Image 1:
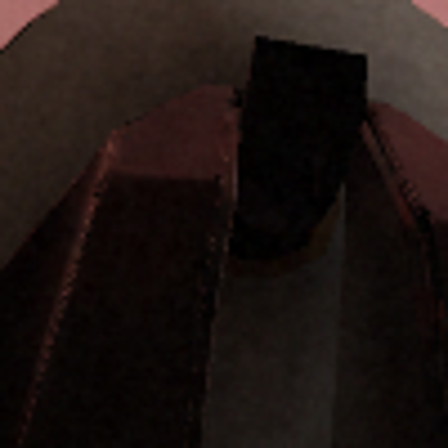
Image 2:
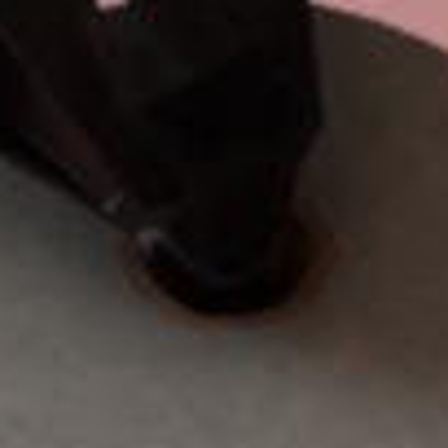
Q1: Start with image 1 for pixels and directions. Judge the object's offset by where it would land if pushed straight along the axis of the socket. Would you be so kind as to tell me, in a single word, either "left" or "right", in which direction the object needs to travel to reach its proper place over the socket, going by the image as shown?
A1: left
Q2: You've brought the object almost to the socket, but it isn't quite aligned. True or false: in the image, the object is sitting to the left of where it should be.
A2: False
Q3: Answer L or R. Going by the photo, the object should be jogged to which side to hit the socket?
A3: L
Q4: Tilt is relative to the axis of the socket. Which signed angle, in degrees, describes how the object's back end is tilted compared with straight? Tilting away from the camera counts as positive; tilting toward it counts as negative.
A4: +11°
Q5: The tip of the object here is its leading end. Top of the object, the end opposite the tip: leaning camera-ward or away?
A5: Away
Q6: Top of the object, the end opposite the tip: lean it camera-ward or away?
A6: Camera-ward
